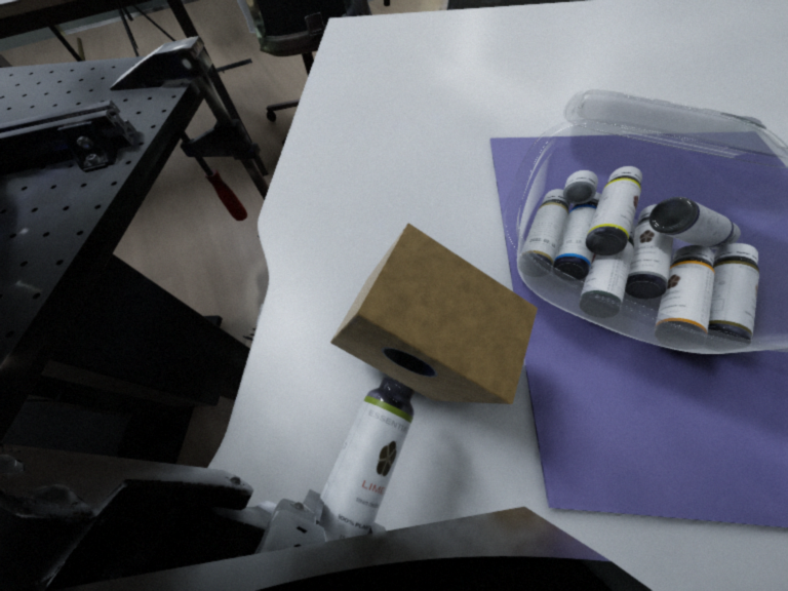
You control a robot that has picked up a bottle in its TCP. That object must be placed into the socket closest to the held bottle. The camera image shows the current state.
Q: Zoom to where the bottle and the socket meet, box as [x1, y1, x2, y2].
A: [200, 311, 480, 591]
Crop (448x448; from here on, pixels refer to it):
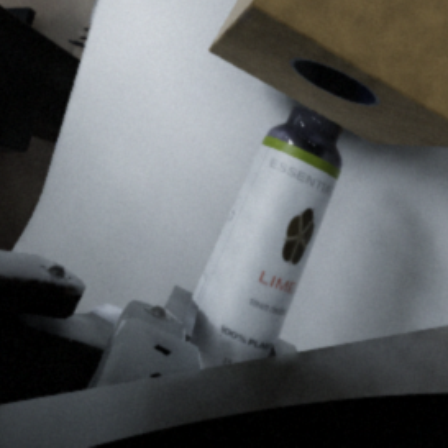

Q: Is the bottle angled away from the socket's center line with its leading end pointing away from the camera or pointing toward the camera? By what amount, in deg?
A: 1 degree toward
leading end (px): (317, 118)
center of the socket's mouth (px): (333, 82)
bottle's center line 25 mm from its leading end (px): (281, 205)
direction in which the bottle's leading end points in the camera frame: [0.40, -0.82, 0.41]
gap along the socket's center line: 11 mm
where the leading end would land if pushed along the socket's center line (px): (332, 84)
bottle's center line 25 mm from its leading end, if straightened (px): (279, 204)
